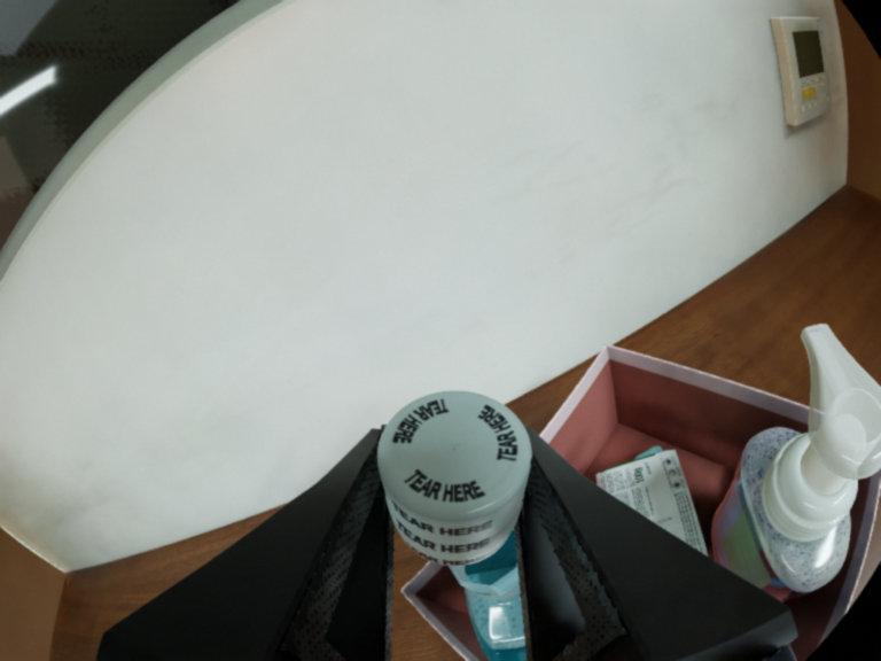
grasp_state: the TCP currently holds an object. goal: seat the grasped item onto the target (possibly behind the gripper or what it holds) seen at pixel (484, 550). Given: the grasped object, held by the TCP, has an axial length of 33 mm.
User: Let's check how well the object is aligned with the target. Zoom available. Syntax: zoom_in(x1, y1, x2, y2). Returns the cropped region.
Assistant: zoom_in(290, 351, 600, 661)
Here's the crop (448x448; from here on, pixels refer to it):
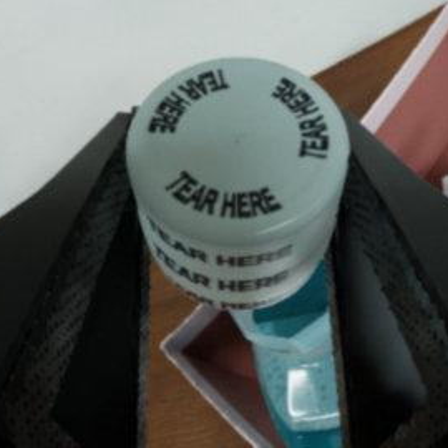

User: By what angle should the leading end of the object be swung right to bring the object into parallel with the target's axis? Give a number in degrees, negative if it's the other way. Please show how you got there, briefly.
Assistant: Leading end at (238, 231)
30 mm back along its center line: (237, 146)
If it were straight, that would be at (159, 152)
The difference has a component of 73.8 px right
At about 6.58 px/mm, that's 73.8 / 6.58 = 11.2 mm
Its tail end leans asin(11.2 / 30) = 22° that way, so its leading end points left
Answer: +22

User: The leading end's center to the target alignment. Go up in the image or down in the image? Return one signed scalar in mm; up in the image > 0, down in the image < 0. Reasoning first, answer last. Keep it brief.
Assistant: Leading end at (238, 231), target at (281, 288)
Gap along the axis ≈ 24.7 mm
Pushed straight on, it lands at (281, 271)
Its miss has a component of 17.2 px up in the image
Scale that way ≈ 4.16 px/mm
Offset = 17.2 / 4.16 = 4.1 mm
Answer: -4.1
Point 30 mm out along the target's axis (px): (225, 241)
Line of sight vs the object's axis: 23 degrees
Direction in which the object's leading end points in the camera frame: [0.04, 0.77, 0.63]
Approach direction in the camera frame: [0.41, 0.72, 0.57]
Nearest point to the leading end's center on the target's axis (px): (237, 251)
